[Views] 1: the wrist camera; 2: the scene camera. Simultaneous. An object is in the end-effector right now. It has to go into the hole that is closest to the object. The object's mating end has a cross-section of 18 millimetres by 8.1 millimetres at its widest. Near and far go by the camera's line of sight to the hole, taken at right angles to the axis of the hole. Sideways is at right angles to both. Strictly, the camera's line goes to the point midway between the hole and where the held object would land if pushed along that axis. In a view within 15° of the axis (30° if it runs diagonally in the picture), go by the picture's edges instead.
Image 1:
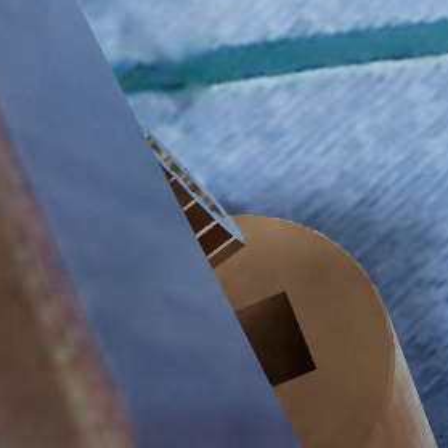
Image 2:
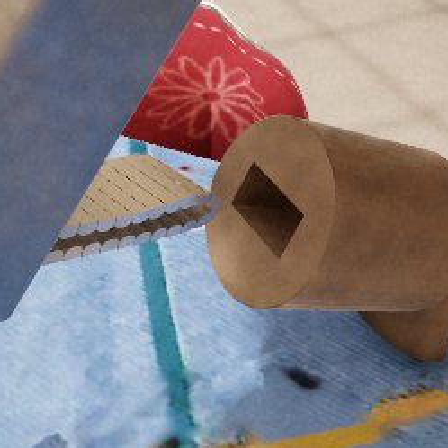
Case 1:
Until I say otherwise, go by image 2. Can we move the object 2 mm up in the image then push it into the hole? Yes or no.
No. That move goes the wrong way. Swing the object's back end 13° up in the image and 9° farther from the camera, pivoting on its leading end. Twist it 7° clockwise, as seen from its back end. Shift the object 2 mm down in the image. Then push it straight in.
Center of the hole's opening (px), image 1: [218, 363]
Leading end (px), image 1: [176, 286]
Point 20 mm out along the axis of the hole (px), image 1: [168, 278]
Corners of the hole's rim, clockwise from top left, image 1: [124, 357], [285, 290], [316, 369], [147, 439]
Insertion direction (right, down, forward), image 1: [0.29, 0.65, 0.70]
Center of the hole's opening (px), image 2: [266, 209]
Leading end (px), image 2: [189, 187]
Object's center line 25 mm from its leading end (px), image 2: [86, 205]
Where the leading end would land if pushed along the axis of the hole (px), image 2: [269, 199]
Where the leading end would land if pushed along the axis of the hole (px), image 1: [228, 376]
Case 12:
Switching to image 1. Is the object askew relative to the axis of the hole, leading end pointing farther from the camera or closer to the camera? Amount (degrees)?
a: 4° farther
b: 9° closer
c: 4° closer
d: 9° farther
b
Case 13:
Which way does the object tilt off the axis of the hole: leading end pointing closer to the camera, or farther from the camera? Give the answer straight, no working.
Closer
